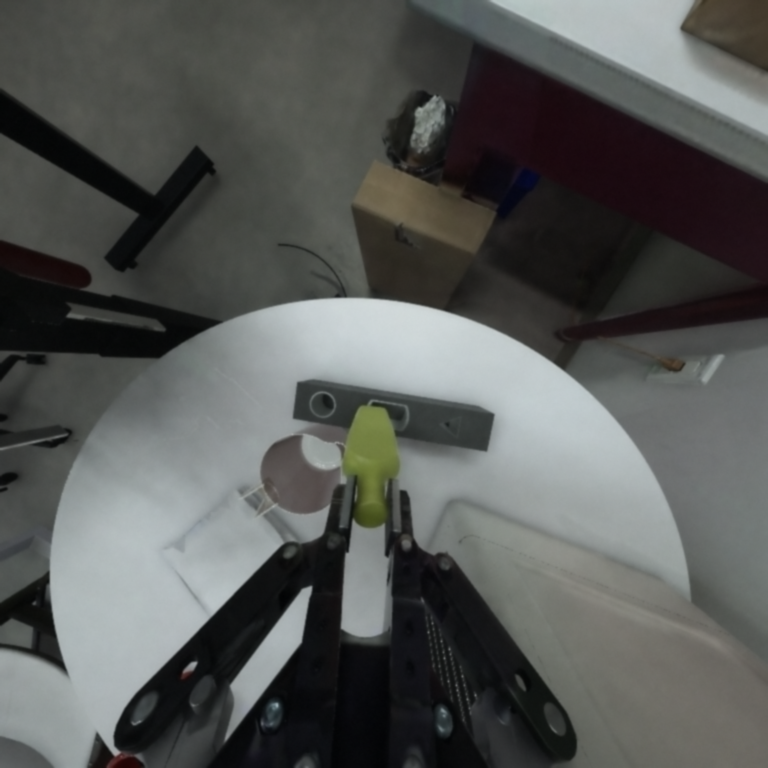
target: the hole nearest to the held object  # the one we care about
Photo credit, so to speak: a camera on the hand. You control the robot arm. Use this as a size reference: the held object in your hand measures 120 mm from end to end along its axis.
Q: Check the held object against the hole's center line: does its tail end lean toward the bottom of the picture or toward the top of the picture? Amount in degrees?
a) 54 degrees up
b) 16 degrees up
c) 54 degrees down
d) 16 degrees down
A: d

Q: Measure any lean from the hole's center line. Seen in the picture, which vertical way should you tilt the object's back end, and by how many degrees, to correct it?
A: Up, 16°

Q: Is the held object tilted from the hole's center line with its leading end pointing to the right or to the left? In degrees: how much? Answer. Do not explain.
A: left, 5 degrees

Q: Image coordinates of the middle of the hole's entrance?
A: (386, 415)

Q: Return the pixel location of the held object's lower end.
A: (371, 415)

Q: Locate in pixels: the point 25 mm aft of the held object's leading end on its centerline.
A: (371, 428)

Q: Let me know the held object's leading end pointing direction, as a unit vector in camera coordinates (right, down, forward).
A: [-0.04, -0.36, 0.93]

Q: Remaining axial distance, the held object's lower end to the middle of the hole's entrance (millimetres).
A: Unclear when looking along the axis: probably 0 to 14 mm. A side view would settle it.

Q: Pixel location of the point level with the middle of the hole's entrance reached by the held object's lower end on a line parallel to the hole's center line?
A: (372, 414)

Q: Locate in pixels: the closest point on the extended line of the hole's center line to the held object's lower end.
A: (386, 416)
